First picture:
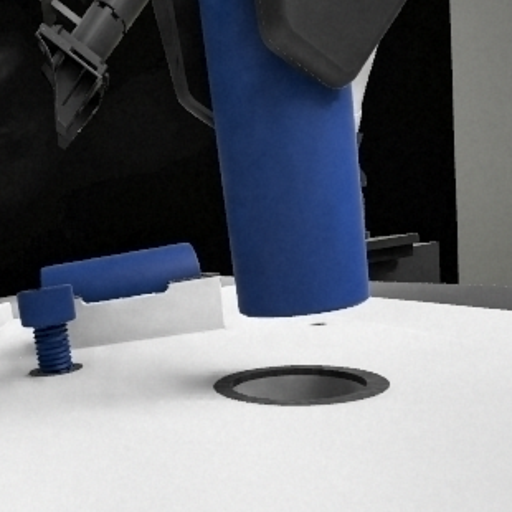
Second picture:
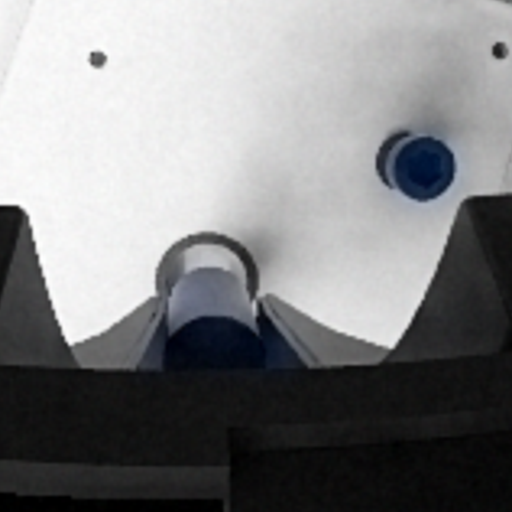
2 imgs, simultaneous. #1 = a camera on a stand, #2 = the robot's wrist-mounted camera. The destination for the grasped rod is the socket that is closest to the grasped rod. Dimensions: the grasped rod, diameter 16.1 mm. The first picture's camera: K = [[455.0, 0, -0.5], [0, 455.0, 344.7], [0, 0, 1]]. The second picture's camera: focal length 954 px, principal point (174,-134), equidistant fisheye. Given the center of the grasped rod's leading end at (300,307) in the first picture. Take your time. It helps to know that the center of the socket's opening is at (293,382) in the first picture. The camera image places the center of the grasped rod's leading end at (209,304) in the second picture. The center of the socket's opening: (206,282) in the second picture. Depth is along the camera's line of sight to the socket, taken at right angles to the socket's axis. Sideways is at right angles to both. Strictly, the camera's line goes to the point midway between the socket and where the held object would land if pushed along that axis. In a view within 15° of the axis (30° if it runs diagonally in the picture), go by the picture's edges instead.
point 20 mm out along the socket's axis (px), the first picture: (282,248)
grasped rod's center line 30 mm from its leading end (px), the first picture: (277,94)
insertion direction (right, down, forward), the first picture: [0.17, 0.98, 0.13]
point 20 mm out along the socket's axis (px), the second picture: (208,303)
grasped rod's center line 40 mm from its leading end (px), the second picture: (212,351)
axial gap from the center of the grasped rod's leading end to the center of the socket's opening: 11.0 mm
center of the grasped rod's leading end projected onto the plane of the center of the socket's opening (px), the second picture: (208,293)
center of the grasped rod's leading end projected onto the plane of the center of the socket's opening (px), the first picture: (306,379)
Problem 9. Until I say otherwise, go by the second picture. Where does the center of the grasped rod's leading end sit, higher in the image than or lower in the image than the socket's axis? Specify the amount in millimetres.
lower, 2.4 mm
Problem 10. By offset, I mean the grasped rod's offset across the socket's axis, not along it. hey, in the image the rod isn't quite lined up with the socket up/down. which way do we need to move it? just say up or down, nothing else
up
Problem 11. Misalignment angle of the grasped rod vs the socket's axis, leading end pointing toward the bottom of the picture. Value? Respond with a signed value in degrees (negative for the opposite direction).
2
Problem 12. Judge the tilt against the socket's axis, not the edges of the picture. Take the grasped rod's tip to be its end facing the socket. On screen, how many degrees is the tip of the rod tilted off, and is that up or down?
2°, down
